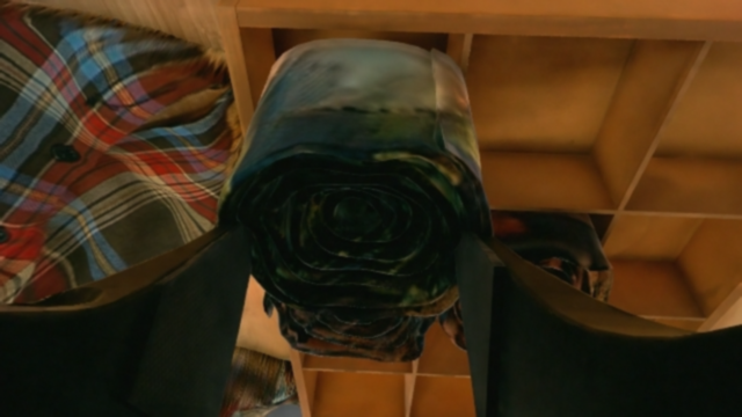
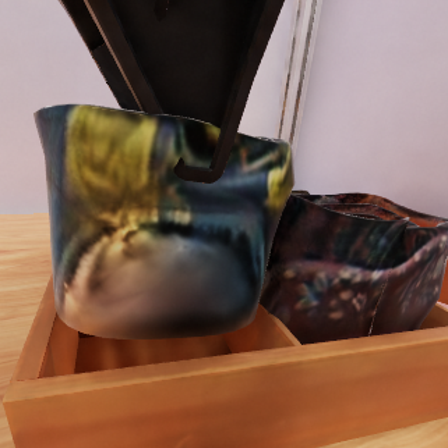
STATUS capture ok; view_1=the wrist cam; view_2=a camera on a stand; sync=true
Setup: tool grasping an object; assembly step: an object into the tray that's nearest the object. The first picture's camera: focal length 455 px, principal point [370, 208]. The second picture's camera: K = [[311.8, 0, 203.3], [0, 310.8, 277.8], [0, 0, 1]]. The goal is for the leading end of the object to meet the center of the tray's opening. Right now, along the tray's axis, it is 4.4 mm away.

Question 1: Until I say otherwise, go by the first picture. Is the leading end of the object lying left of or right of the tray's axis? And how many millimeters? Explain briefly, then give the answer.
Leading end at [366, 131], tray at [353, 127]
Gap along the axis ≈ 4.4 mm
Pushed straight in, it lands at [367, 125]
Its miss has a component of 13.7 px right
Scale that way ≈ 2.42 px/mm
Offset = 13.7 / 2.42 = 5.7 mm
So: right, 5.7 mm
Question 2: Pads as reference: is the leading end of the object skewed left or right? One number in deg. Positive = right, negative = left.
1
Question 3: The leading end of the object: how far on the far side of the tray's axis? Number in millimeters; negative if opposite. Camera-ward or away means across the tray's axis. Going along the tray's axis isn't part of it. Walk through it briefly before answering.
The first picture: leading end at [366, 131], tray at [353, 127]
The second picture: leading end at [157, 284], tray at [162, 299]
Let g be the gap along the axis, d the offset away from the first picture's camera, and s the offset to the right in the first picture
s ≈ 5.7 mm
In the first picture it looks 0.9 mm out along the axis: 0.55 g + 0.84 d - 0.02 s = 0.9
In the second picture it looks 6.6 mm out along the axis: 0.87 g + 0.03 d + 0.49 s = 6.6
Solving: g = 4.4 mm, d = -1.7 mm
So: -1.7
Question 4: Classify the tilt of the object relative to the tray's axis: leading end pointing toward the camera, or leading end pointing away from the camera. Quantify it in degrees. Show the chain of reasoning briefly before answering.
If it were straight, the object would be seen about 33° from end-on
It's seen about 37° from end-on
Its rear end leans 37 - 33 = 4° away from the camera, so its leading end points toward the camera
So: toward, 4°
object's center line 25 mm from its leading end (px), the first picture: [363, 172]
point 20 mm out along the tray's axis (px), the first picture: [349, 156]
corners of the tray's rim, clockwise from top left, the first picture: [238, 25], [466, 32], [439, 204], [270, 197]
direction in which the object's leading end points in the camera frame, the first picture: [0.04, -0.73, 0.69]
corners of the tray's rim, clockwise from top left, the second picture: [69, 266], [223, 260], [297, 347], [36, 381]
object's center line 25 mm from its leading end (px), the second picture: [162, 228]
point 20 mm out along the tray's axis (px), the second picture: [162, 255]
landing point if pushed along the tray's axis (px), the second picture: [157, 293]
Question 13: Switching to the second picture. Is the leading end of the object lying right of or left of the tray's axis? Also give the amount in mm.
left, 2.0 mm
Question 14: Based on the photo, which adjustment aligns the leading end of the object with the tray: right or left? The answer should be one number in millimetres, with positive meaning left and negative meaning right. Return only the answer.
-2.0
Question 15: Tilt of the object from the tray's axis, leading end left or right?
left
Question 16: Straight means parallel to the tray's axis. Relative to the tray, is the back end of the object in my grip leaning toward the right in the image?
Yes
